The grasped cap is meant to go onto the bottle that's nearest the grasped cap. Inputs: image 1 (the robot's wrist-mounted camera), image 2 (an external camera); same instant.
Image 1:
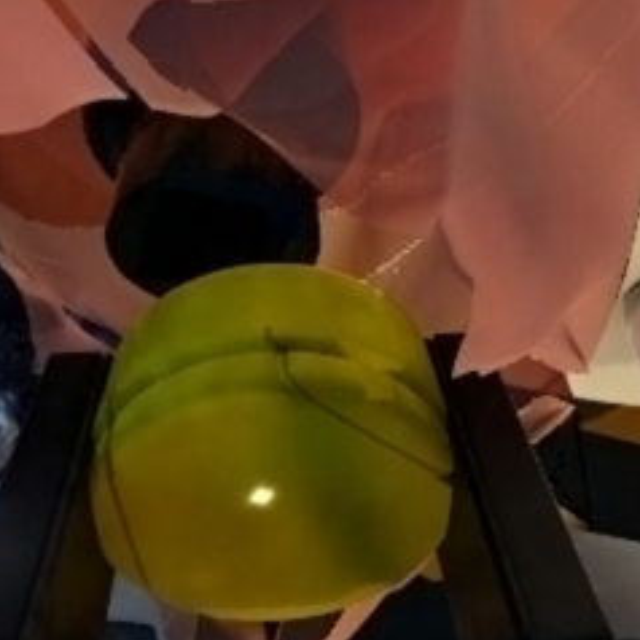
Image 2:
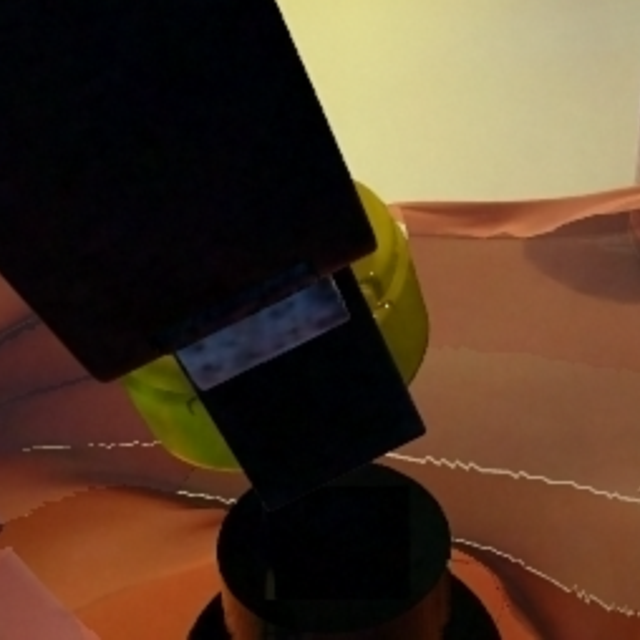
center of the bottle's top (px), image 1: (214, 246)
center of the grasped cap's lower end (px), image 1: (274, 393)
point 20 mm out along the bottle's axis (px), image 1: (205, 362)
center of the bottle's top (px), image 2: (333, 540)
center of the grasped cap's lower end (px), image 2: (284, 356)
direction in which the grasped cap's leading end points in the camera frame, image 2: [0.27, 0.76, 0.59]
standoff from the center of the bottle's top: 26.5 mm
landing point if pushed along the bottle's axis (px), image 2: (296, 500)
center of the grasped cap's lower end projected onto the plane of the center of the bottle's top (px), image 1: (273, 231)
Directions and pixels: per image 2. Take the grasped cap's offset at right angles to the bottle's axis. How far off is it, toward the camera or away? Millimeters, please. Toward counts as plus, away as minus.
-8.4 mm
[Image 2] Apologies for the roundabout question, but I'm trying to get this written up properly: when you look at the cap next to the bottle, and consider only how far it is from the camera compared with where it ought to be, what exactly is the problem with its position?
It's too far from the camera
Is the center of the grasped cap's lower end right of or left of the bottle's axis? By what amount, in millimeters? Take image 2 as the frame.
left, 4.8 mm
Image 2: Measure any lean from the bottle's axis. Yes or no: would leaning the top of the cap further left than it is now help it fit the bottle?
no
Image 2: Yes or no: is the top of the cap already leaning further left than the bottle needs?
yes
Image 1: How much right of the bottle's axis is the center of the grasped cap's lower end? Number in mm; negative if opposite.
8.9
